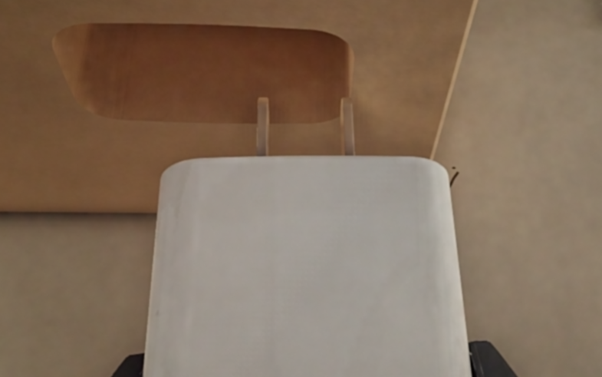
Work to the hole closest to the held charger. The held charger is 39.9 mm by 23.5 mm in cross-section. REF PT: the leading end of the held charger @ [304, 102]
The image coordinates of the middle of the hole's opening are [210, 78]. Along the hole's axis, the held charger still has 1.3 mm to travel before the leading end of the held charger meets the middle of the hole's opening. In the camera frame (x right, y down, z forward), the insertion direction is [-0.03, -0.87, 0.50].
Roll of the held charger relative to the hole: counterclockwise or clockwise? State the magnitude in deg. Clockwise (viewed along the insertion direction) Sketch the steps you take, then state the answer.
Across its leading end, its midline runs from [258, 102] to [350, 102]
Matched to the hole, that would run from [258, 103] to [350, 102]
So it's rolled about 0°
So: 0 degrees
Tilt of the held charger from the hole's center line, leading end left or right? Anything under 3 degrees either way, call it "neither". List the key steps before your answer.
Leading end at [304, 102]
30 mm back along its center line: [307, 285]
If it were straight, that would be at [300, 288]
The difference has a component of 6.3 px right
At about 7.31 px/mm, that's 6.3 / 7.31 = 0.9 mm
Its tail end leans asin(0.9 / 30) = 2° that way, so its leading end points left
So: neither
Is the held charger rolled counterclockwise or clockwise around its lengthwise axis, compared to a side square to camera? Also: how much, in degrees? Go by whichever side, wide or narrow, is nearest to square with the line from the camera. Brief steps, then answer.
Across its leading end, its midline runs from [258, 102] to [350, 102]
Square to the camera, that would run from [258, 103] to [350, 102]
So it's rolled about 1° clockwise
So: Clockwise, 1 degree
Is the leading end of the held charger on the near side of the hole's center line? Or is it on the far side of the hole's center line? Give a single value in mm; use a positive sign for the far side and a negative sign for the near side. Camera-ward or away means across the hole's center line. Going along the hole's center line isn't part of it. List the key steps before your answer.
Leading end at [304, 102], hole at [210, 78]
Gap along the axis ≈ 1.3 mm
Pushed straight in, it lands at [305, 95]
Its miss has a component of 11.3 px to the far side
Scale that way ≈ 3.57 px/mm
Offset = 11.3 / 3.57 = 3.2 mm
So: +3.2
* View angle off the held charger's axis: 56 degrees
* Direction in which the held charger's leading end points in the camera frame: [-0.06, -0.85, 0.52]
